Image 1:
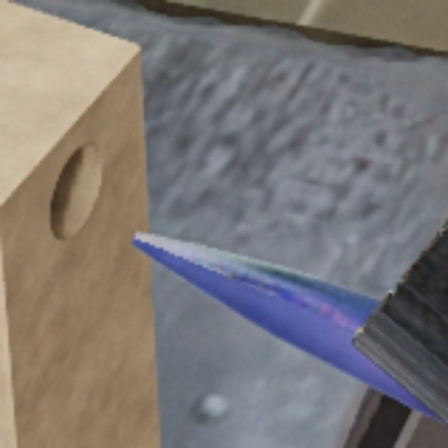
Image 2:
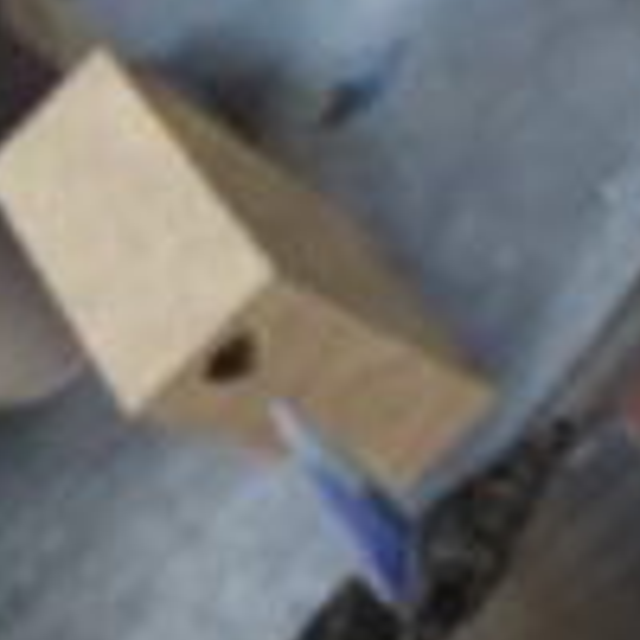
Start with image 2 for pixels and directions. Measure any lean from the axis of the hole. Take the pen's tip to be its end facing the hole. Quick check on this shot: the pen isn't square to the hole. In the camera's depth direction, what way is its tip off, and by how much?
Toward the camera, 6°
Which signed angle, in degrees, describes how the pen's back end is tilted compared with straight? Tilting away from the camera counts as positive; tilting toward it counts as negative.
+6°
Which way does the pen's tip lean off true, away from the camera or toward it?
Toward
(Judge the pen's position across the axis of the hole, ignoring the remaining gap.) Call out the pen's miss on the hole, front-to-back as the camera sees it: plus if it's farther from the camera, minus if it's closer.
+3.0 mm
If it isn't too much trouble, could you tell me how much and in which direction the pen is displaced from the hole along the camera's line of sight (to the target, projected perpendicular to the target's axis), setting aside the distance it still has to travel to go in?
3.0 mm away from the camera
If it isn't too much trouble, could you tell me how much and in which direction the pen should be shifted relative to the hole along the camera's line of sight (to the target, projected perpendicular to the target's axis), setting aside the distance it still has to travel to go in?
3.0 mm toward the camera
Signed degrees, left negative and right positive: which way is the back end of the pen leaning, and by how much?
+4°
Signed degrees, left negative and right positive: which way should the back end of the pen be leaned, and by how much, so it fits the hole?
-4°
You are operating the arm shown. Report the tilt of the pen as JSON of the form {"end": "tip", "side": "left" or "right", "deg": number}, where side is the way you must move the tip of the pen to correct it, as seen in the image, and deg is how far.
{"end": "tip", "side": "right", "deg": 4}
